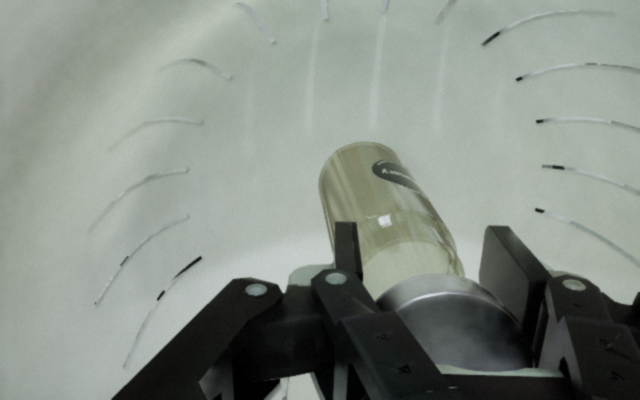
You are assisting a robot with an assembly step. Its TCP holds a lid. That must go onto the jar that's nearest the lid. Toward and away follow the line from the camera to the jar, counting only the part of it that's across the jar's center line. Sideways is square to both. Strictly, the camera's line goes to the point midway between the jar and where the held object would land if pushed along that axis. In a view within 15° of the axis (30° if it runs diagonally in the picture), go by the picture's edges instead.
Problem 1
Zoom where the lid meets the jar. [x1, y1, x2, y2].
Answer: [280, 110, 570, 400]
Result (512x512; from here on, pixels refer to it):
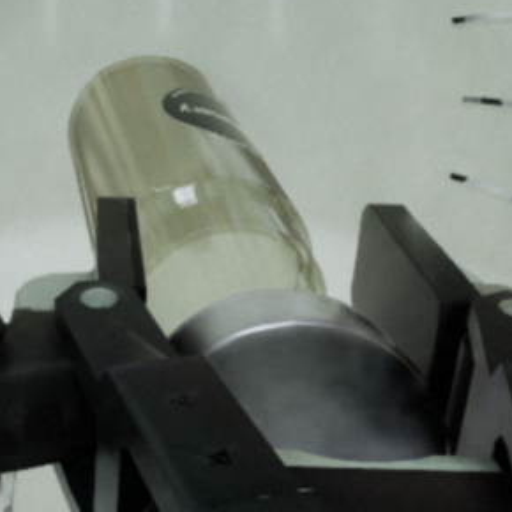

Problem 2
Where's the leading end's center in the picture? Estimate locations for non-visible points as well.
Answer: [273, 426]

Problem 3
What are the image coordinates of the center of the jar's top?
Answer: [226, 315]

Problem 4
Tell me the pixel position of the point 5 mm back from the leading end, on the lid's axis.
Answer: [281, 440]

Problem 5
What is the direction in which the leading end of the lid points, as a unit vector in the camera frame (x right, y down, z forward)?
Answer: [-0.01, -0.16, 0.99]

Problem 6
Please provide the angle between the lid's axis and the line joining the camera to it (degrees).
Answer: 28

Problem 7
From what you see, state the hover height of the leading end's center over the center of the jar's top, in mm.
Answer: 30.5

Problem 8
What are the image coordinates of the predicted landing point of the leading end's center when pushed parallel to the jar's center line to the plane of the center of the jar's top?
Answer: [225, 313]

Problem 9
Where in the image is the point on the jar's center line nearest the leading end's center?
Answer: [274, 428]

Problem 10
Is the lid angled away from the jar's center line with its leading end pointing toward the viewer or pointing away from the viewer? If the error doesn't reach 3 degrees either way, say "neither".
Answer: away

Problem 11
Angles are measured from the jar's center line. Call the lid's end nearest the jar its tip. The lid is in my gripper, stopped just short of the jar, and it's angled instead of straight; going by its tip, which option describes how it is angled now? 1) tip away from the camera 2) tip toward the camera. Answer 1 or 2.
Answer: 1

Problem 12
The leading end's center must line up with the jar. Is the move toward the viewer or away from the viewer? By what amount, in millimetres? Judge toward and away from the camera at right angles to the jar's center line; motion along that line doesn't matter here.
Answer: 0.6 mm away
